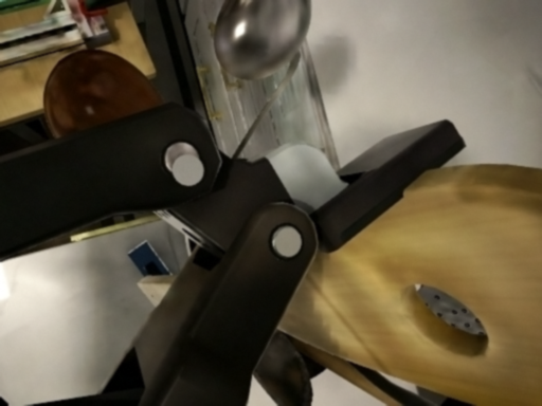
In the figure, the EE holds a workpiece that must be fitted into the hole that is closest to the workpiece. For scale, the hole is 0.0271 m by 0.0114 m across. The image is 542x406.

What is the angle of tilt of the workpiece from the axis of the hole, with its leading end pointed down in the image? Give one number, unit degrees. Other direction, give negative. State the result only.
+8
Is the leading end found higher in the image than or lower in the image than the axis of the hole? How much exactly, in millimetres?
higher, 1 mm
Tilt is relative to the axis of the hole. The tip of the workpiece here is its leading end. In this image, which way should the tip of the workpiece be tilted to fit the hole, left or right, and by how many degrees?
Right, 13 degrees
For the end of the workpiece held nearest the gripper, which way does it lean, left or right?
right
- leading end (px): (150, 292)
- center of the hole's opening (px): (155, 274)
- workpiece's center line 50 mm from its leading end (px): (170, 291)
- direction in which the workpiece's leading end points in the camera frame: [-0.49, 0.18, 0.85]
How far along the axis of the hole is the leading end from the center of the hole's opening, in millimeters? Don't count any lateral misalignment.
Unclear from nearly end-on: about 111 to 157 mm. A side view would settle it.
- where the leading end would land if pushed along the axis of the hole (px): (150, 273)
